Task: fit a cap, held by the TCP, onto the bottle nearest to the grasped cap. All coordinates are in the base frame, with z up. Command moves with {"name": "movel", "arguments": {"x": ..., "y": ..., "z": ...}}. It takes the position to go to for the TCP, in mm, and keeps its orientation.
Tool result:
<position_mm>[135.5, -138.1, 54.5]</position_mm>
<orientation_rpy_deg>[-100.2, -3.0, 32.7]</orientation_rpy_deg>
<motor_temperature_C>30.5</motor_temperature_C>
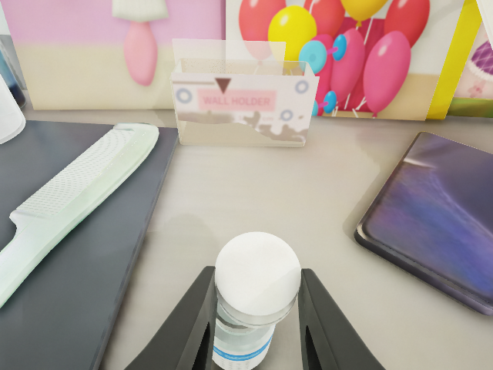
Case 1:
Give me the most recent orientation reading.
[-100.2, -3.0, 32.7]
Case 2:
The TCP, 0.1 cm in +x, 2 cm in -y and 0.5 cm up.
{"name": "movel", "arguments": {"x": 136.5, "y": -158.1, "z": 59.5}}
